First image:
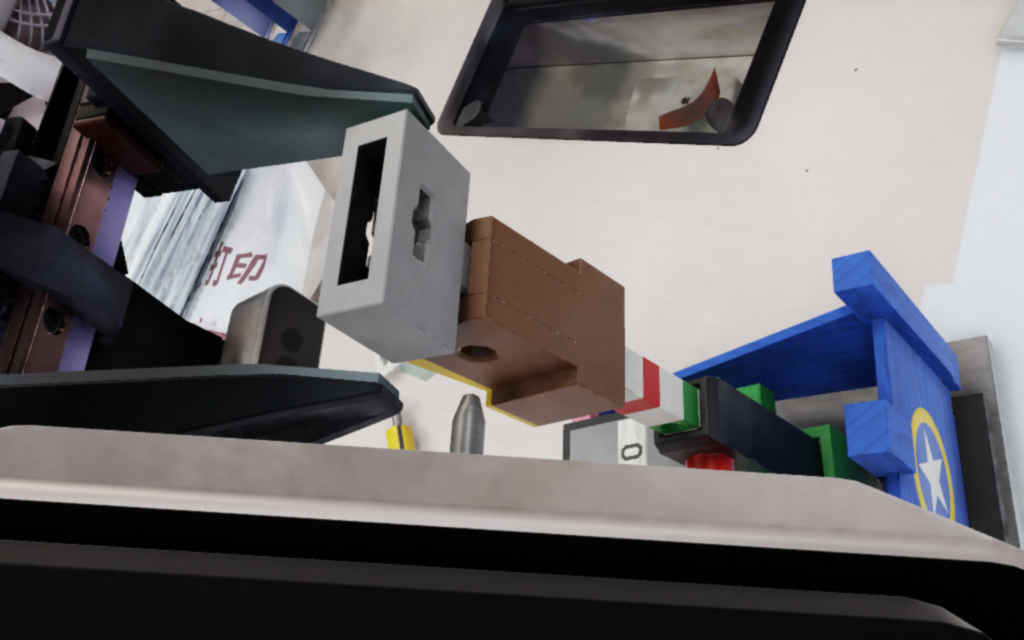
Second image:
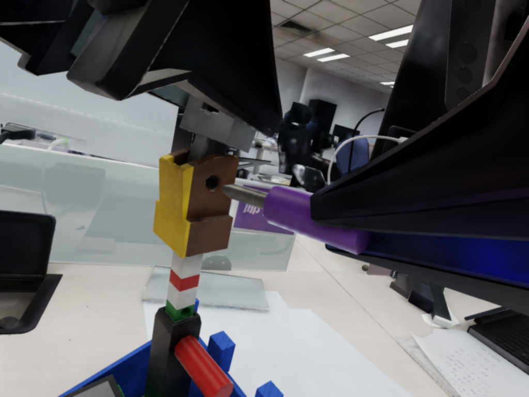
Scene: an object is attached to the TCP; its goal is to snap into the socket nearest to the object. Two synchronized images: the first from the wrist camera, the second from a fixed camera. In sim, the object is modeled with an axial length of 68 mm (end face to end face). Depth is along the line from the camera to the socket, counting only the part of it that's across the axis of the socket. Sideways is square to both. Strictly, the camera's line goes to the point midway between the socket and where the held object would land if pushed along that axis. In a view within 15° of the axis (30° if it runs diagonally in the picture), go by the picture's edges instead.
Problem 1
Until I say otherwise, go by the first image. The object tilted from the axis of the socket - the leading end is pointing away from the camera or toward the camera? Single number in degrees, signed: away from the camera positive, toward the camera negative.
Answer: 8

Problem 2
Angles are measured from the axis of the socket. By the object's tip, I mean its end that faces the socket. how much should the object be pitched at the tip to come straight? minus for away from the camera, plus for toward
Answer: +8°

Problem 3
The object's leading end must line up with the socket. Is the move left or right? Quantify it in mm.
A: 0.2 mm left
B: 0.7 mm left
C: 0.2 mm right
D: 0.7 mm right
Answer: D
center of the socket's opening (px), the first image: (477, 353)
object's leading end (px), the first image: (471, 396)
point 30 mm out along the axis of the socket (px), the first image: (467, 488)
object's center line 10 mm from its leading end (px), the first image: (467, 439)
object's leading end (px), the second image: (224, 188)
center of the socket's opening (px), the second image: (212, 182)
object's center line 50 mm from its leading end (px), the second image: (318, 217)
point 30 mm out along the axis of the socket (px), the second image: (253, 204)
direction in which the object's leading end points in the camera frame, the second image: [-0.76, -0.23, 0.60]
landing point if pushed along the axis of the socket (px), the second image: (212, 182)
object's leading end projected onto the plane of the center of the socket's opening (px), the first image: (474, 353)

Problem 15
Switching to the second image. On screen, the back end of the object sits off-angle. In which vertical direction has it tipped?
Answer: Up

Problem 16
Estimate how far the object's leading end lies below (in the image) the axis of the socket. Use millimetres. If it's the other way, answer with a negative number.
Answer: -0.2
